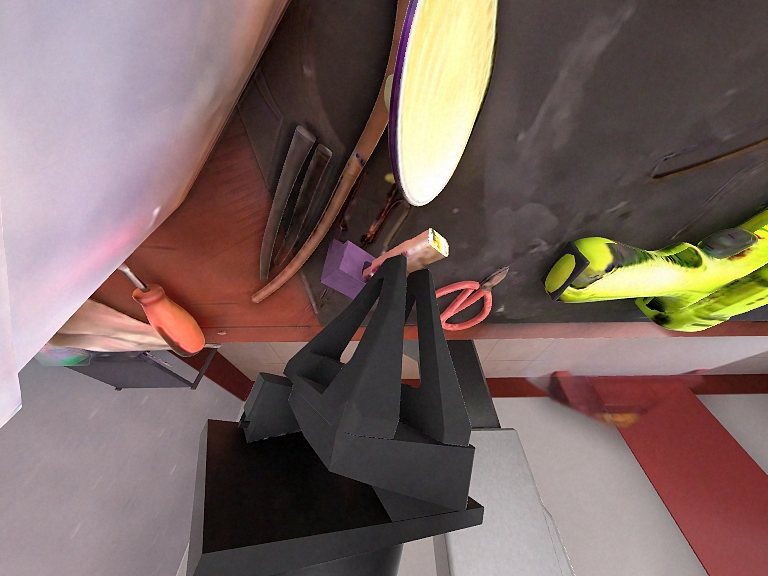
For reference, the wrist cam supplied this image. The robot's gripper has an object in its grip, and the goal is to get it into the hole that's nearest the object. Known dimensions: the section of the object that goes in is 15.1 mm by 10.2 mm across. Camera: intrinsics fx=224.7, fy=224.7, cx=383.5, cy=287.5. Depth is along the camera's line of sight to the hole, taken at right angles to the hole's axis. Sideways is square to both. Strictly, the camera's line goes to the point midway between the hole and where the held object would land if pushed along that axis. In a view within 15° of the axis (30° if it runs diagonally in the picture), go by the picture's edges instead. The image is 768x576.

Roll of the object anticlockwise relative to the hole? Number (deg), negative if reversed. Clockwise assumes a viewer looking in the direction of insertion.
2

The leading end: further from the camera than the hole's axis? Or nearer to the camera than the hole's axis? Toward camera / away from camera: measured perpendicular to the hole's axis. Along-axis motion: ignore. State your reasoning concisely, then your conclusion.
Leading end at [369, 277], hole at [373, 273]
Gap along the axis ≈ 1.6 mm
Pushed straight in, it lands at [367, 278]
Its miss has a component of 7.4 px nearer to the camera
Scale that way ≈ 1.05 px/mm
Offset = 7.4 / 1.05 = 7.0 mm
Final answer: nearer
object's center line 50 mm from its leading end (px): [424, 248]
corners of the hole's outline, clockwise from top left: [365, 259], [384, 271], [381, 287], [360, 275]
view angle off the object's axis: 41°
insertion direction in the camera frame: [-0.63, 0.29, 0.72]
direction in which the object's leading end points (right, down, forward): [-0.63, 0.27, 0.73]
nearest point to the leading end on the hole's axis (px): [374, 272]
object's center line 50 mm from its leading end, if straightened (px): [425, 247]
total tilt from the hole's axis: 1°
